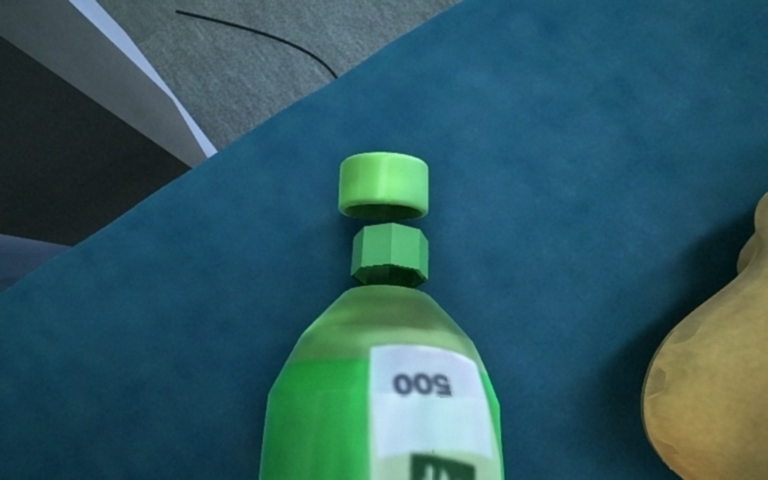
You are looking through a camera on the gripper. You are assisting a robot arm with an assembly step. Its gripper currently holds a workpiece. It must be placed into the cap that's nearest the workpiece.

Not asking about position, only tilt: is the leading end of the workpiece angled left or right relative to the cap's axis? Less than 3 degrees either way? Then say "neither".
neither
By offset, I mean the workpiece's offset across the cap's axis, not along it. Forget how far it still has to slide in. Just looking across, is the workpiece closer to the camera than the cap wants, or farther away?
farther away
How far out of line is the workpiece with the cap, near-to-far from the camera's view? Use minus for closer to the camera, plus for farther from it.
+3 mm
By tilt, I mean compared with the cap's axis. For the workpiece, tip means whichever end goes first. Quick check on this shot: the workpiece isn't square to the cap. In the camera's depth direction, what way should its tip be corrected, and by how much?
Toward the camera, 16°
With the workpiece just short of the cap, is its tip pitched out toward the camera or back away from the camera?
Back away from the camera
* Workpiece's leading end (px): (391, 239)
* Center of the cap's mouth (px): (383, 212)
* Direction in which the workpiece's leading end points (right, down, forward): [0.05, -0.91, 0.42]
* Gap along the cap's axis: 9 mm
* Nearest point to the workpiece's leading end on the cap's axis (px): (382, 237)
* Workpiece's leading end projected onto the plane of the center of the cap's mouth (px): (391, 214)
